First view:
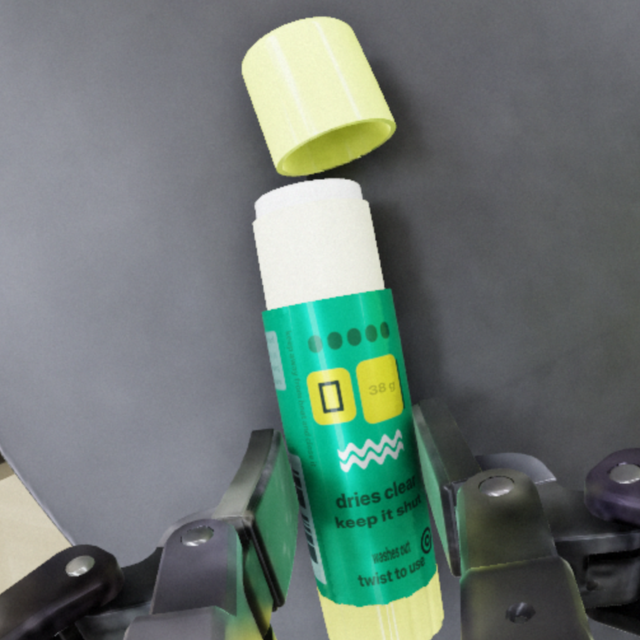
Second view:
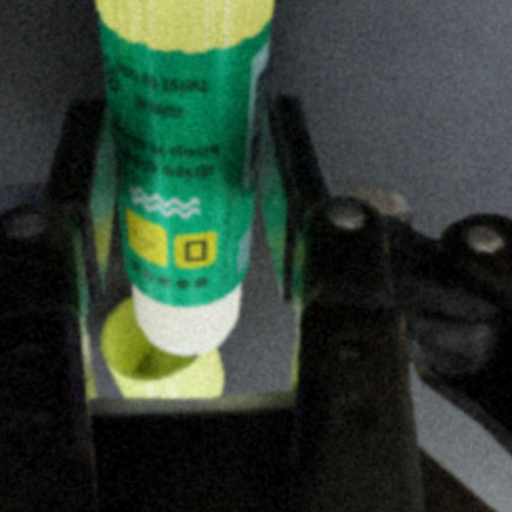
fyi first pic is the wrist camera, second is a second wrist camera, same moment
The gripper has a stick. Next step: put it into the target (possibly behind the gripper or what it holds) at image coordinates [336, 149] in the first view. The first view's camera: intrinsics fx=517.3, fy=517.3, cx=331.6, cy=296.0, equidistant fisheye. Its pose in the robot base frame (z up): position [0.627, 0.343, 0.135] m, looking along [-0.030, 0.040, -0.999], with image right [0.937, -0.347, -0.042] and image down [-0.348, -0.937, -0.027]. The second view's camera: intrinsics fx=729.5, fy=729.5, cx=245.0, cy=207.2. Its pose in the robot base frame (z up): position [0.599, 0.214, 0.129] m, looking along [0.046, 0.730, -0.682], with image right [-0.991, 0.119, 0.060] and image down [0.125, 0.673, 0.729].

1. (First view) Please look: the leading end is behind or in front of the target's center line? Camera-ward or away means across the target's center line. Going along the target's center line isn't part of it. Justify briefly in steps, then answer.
The first view: leading end at (307, 194), target at (336, 149)
The second view: leading end at (187, 316), target at (155, 331)
Let g be the gap along the axis, d the offset away from the first view's camera, and s the offset to the right in the first view
s ≈ -10.4 mm
In the first view it looks 7.3 mm out along the axis: 0.96 g + 0.3 d + 0.01 s = 7.3
In the second view it looks 0.6 mm out along the axis: 0.59 g + 0.78 d + 0.23 s = 0.6
Solving: g = 8.5 mm, d = -2.6 mm
Answer: In front
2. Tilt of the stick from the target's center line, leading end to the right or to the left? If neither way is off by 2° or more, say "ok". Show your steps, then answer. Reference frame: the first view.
Leading end at (307, 194)
50 mm back along its center line: (345, 407)
If it were straight, that would be at (382, 397)
The difference has a component of 37.8 px to the left
At about 4.36 px/mm, that's 37.8 / 4.36 = 8.7 mm
Its tail end leans asin(8.7 / 50) = 10° that way, so its leading end points to the right
Answer: Right
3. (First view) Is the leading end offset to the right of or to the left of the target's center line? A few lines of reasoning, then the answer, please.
Leading end at (307, 194), target at (336, 149)
Gap along the axis ≈ 8.6 mm
Pushed straight in, it lands at (294, 161)
Its miss has a component of 43.8 px to the left
Scale that way ≈ 4.21 px/mm
Offset = 43.8 / 4.21 = 10.4 mm
Answer: Left
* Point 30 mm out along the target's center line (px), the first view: (381, 265)
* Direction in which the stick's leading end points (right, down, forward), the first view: [-0.18, -0.98, 0.04]
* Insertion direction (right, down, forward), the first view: [-0.35, -0.94, 0.04]
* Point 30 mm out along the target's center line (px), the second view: (129, 263)
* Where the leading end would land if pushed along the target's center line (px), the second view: (192, 333)
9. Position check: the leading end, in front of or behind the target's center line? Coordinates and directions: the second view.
In front
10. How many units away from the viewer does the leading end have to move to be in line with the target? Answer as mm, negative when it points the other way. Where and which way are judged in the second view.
5.1
